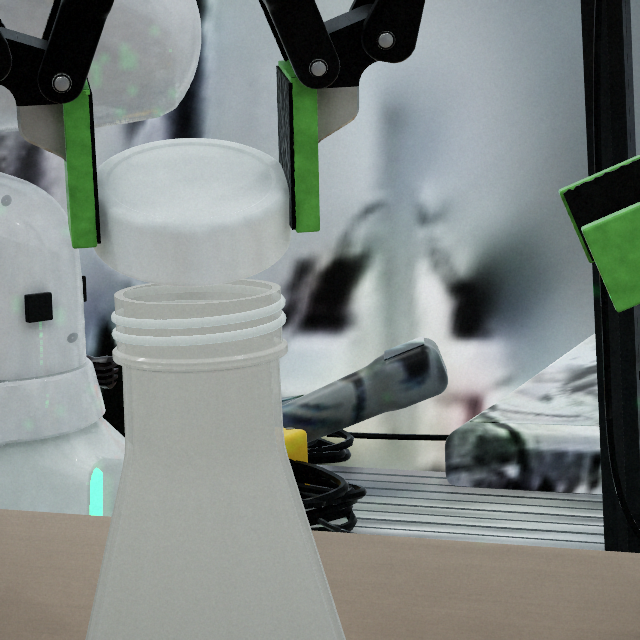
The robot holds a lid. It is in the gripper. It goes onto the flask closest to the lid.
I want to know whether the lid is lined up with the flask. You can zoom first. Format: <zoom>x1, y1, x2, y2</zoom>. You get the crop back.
<zoom>20, 100, 310, 390</zoom>
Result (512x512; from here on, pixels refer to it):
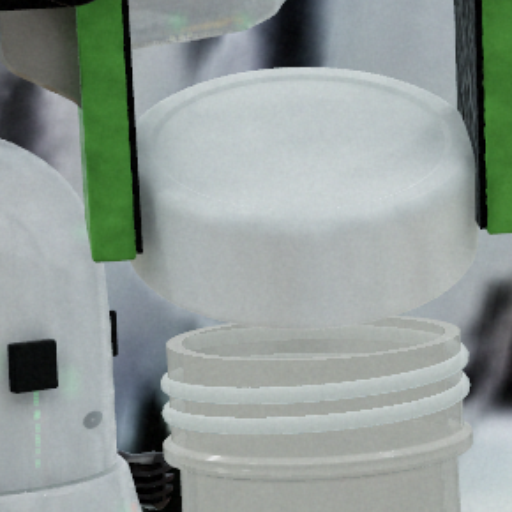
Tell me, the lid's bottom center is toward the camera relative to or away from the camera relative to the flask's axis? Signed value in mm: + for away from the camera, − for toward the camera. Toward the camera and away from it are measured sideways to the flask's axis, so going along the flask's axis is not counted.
5.2
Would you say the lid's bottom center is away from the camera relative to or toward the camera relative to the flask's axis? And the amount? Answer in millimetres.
5.2 mm away
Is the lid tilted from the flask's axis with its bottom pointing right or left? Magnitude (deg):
1° left
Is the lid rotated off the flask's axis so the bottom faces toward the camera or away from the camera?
away
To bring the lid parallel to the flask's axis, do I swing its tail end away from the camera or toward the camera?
away
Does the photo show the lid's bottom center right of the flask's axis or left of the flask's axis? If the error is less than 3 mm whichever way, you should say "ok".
ok
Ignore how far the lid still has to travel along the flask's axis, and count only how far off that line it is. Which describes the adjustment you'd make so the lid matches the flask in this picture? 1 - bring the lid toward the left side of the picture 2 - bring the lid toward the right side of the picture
2
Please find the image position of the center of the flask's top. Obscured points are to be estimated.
(311, 336)
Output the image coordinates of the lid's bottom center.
(303, 246)
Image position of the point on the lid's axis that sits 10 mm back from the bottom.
(301, 189)
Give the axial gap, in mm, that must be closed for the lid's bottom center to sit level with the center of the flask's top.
13.4 mm
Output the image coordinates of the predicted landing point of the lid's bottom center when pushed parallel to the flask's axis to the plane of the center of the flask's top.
(307, 331)
